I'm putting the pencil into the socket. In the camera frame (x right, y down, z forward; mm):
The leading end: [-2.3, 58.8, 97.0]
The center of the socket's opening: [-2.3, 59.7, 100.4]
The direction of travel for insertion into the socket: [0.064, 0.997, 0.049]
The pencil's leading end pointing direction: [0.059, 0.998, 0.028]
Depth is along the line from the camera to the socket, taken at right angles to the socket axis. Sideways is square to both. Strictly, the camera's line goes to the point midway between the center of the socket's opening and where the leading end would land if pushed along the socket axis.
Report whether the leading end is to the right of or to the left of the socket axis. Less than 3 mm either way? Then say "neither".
neither
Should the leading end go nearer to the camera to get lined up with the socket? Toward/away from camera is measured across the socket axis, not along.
no
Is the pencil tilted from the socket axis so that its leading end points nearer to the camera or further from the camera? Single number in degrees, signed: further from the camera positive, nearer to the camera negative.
-1
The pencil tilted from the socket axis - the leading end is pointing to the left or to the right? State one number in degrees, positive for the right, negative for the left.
0
